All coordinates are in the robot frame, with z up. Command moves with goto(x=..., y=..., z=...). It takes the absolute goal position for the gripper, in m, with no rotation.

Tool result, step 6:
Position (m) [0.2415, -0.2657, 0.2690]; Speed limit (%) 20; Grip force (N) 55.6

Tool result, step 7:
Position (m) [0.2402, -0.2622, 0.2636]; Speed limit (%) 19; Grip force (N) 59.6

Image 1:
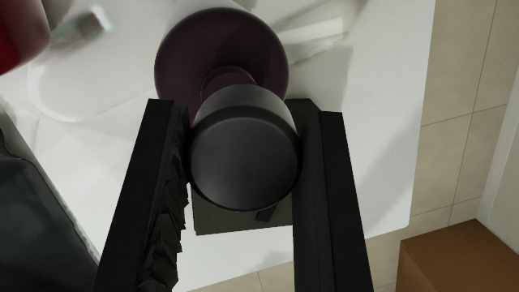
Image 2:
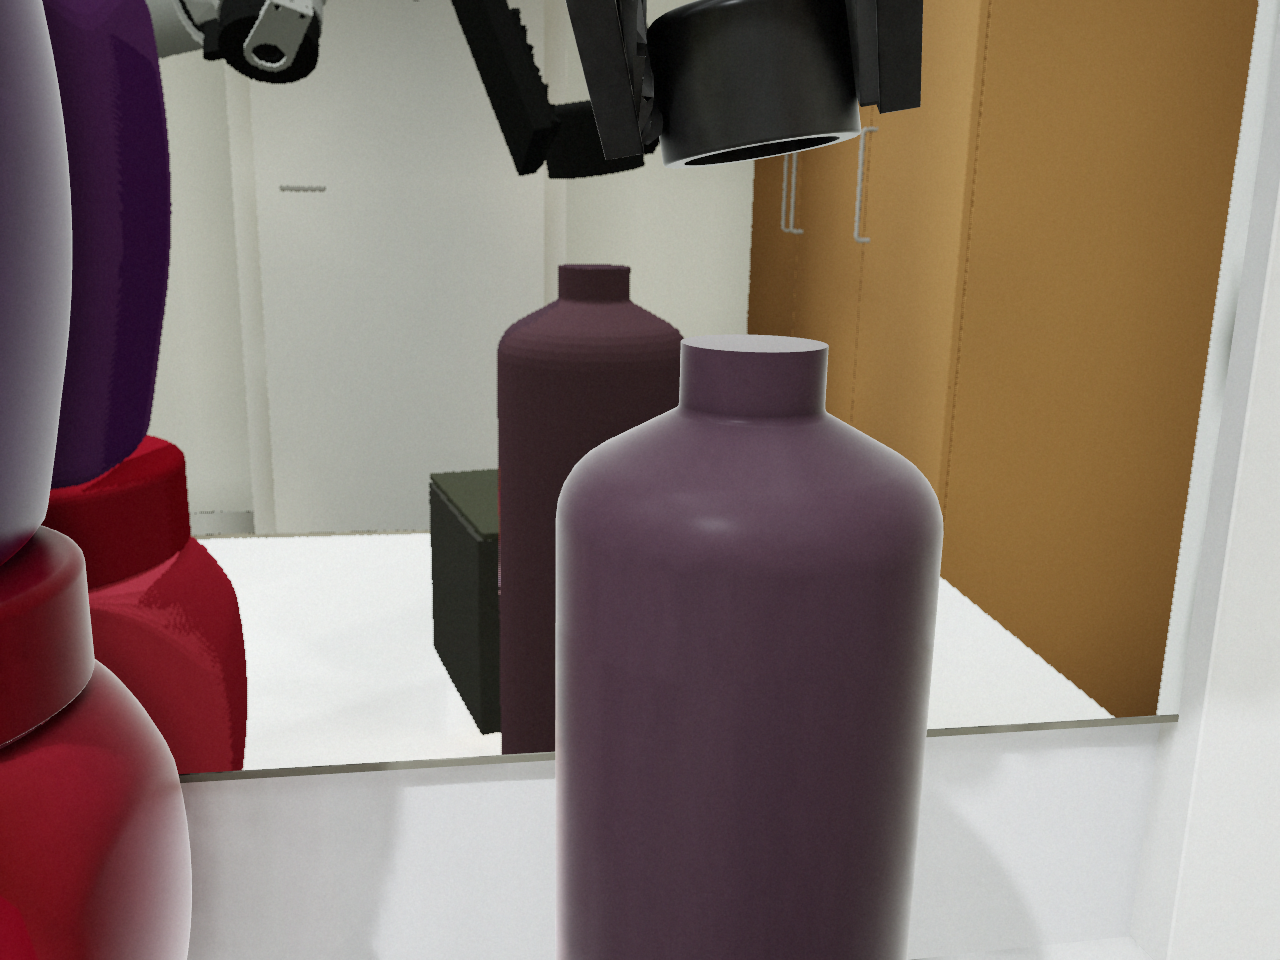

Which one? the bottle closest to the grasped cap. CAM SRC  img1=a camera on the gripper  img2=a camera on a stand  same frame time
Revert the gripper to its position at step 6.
goto(x=0.2415, y=-0.2657, z=0.2690)
